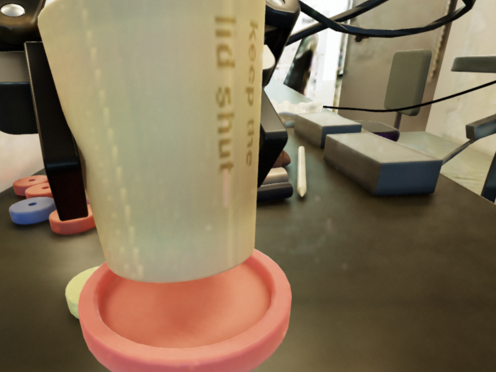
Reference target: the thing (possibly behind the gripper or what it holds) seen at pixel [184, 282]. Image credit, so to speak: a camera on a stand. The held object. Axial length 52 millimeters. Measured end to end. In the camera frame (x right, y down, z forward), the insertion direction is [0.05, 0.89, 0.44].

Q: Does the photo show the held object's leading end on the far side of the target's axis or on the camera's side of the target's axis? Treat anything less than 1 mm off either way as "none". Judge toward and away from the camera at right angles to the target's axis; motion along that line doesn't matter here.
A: Far side

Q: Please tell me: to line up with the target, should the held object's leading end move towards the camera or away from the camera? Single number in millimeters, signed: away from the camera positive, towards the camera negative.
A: -2.5

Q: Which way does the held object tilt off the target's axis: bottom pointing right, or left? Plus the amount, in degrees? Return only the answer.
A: 2 deg right

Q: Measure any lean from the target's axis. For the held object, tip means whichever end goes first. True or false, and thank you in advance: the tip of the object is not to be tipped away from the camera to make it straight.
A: False

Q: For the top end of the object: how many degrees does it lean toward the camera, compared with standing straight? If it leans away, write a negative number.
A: -8°
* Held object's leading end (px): (180, 250)
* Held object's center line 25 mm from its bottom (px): (169, 151)
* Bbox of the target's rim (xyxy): [95, 241, 272, 347]
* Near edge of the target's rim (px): (188, 347)
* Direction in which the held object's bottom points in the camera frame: [0.10, 0.95, 0.31]

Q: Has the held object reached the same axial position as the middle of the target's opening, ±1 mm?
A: No
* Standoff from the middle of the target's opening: 8.0 mm
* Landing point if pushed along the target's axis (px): (182, 276)
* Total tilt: 9 deg
